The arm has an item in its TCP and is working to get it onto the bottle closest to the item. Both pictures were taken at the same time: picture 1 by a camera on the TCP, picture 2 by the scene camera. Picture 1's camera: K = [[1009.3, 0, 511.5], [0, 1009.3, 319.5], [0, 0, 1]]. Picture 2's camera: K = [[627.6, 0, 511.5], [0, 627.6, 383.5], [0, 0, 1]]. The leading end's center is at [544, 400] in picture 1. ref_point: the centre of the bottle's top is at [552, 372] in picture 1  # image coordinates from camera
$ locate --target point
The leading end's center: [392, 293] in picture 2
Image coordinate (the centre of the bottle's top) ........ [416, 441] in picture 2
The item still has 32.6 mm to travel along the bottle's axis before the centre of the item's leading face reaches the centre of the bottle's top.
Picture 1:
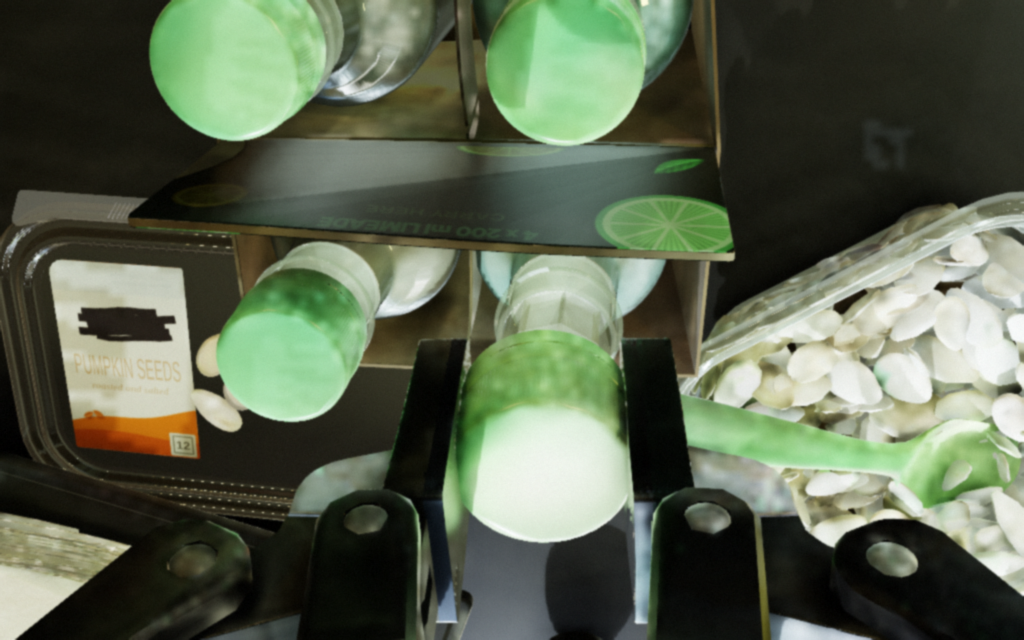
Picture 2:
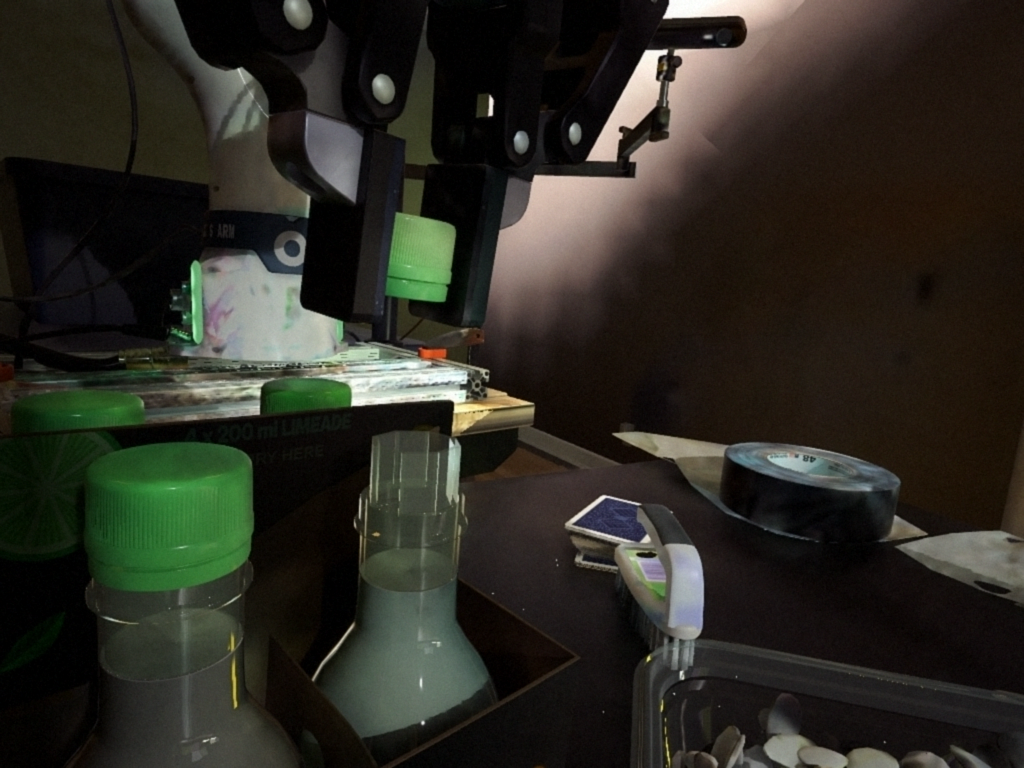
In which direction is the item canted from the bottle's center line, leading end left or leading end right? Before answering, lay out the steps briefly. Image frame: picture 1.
Leading end at [544, 400]
10 mm back along its center line: [543, 441]
If it were straight, that would be at [539, 437]
The difference has a component of 4.4 px right
At about 7.11 px/mm, that's 4.4 / 7.11 = 0.6 mm
Its back end leans asin(0.6 / 10) = 3° that way, so its leading end points left
Answer: left

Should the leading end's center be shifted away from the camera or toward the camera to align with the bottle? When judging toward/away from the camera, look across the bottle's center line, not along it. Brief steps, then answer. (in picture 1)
Picture 1: leading end at [544, 400], bottle at [552, 372]
Picture 2: leading end at [392, 293], bottle at [416, 441]
Let g be the gap along the axis, d the offset away from picture 1's camera, and s the offset to the right in picture 1
s ≈ -0.7 mm
In picture 1 it looks 4.3 mm out along the axis: 0.49 g + 0.87 d = 4.3
In picture 2 it looks 34.4 mm out along the axis: 0.96 g - 0.23 d + 0.13 s = 34.4
Solving: g = 32.7 mm, d = -13.5 mm
Answer: away

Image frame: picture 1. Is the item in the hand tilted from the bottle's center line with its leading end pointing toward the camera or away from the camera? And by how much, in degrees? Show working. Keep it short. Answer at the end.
Leading end at [544, 400]
10 mm back along its center line: [543, 441]
If it were straight, that would be at [539, 437]
The difference has a component of 3.6 px away from the camera
At about 5.98 px/mm, that's 3.6 / 5.98 = 0.6 mm
Its back end leans asin(0.6 / 10) = 3° that way, so its leading end points toward the camera
Answer: toward, 3 degrees

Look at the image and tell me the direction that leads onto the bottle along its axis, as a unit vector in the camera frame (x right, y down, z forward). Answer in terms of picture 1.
[0.10, -0.44, 0.89]

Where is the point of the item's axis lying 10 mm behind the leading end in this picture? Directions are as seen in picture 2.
[398, 250]

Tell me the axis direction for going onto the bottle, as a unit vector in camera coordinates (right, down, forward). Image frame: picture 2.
[-0.08, 0.98, 0.17]

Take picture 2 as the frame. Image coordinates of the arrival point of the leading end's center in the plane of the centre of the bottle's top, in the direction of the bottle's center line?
[386, 427]

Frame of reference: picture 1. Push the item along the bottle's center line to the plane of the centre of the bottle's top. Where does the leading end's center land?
[557, 307]
